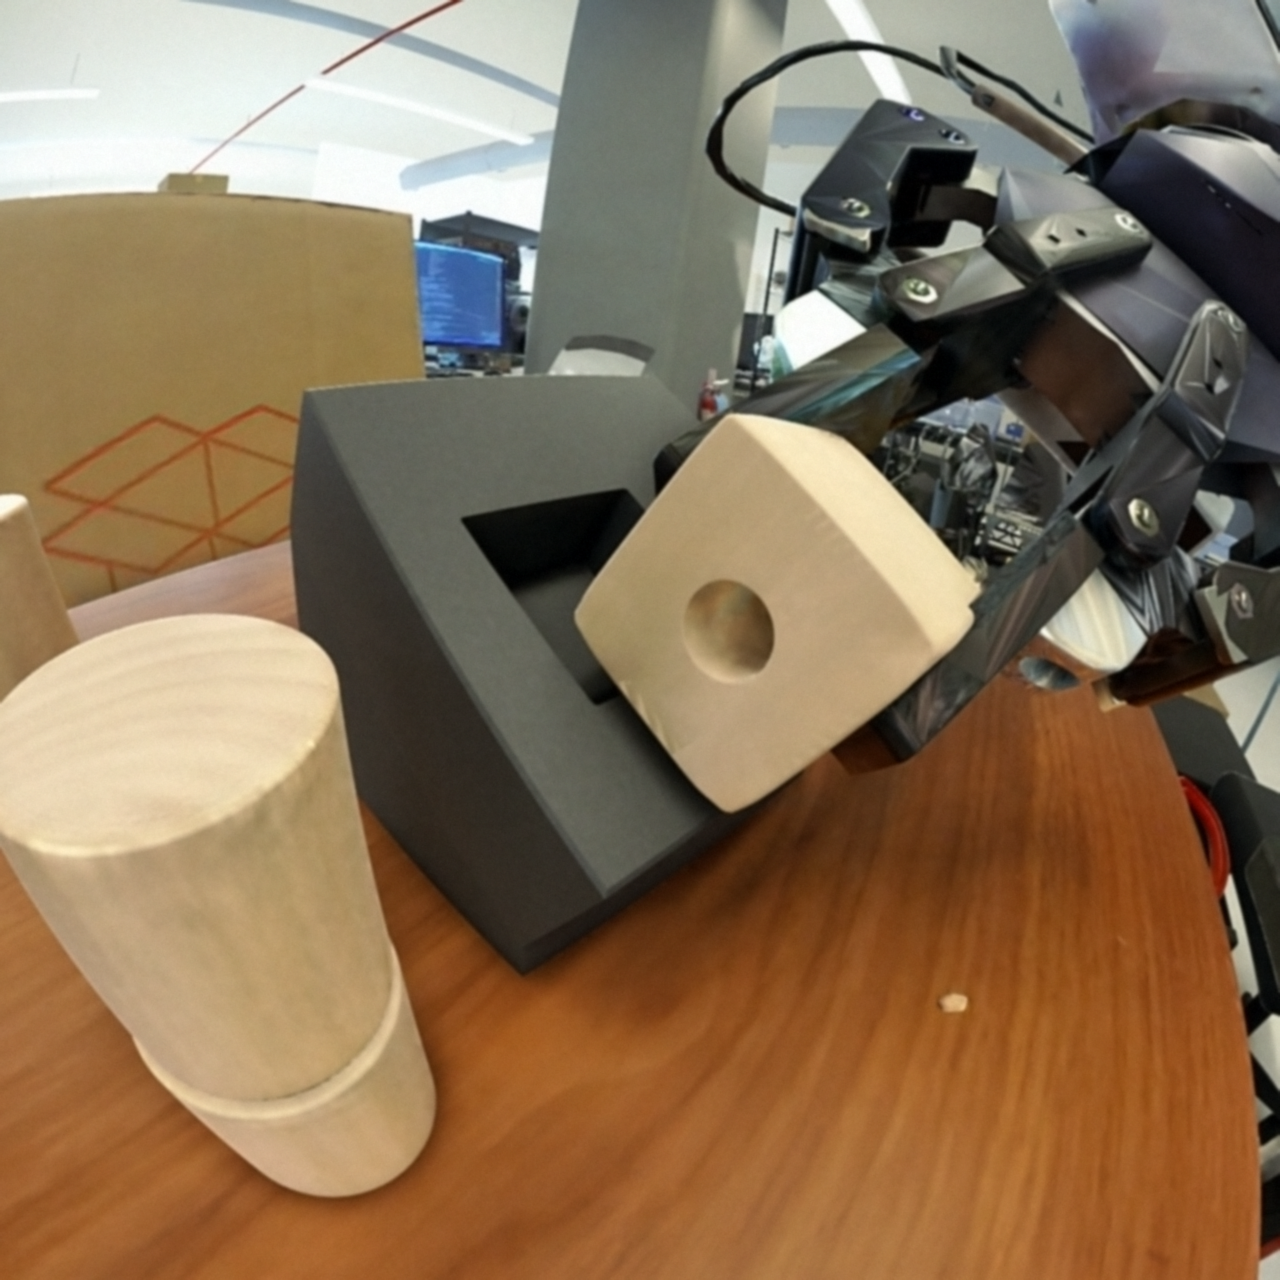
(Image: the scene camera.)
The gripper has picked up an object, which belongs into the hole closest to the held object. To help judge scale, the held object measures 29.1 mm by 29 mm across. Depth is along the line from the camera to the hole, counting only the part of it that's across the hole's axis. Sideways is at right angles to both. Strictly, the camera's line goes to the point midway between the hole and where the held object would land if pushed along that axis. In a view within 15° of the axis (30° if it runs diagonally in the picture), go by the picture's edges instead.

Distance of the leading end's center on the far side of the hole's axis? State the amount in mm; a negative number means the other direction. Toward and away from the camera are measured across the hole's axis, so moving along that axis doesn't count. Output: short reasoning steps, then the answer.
Leading end at [710, 684], hole at [610, 578]
Gap along the axis ≈ 2.7 mm
Pushed straight in, it lands at [699, 696]
Its miss has a component of 38.4 px toward the camera
Scale that way ≈ 5.11 px/mm
Offset = 38.4 / 5.11 = 7.5 mm
Answer: -7.5
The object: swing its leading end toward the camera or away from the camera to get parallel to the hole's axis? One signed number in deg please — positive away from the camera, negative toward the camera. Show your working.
If it were straight, the object would be seen about 48° from end-on
It's seen about 55° from end-on
Its rear end leans 55 - 48 = 7° away from the camera, so its leading end points toward the camera
Answer: 7
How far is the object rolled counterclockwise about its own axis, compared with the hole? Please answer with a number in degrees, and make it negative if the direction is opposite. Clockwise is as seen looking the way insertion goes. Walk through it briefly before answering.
Across its leading end, its midline runs from [643, 597] to [781, 777]
Matched to the hole, that would run from [643, 597] to [780, 777]
So it's rolled about 0°
Answer: 0
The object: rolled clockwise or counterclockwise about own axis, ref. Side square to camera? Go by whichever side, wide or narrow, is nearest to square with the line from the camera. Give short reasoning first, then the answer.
Across its leading end, its midline runs from [643, 597] to [781, 777]
Square to the camera, that would run from [631, 602] to [789, 767]
So it's rolled about 10° clockwise
Answer: clockwise
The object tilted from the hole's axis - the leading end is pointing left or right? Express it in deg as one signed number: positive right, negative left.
-3
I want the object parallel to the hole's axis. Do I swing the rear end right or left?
left
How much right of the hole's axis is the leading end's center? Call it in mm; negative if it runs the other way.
19.0
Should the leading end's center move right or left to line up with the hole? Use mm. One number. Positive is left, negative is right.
19.0
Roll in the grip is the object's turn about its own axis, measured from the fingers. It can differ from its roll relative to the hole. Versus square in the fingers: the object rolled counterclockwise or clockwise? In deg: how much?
clockwise, 1°
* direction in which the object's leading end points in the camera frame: [-0.52, 0.61, 0.60]
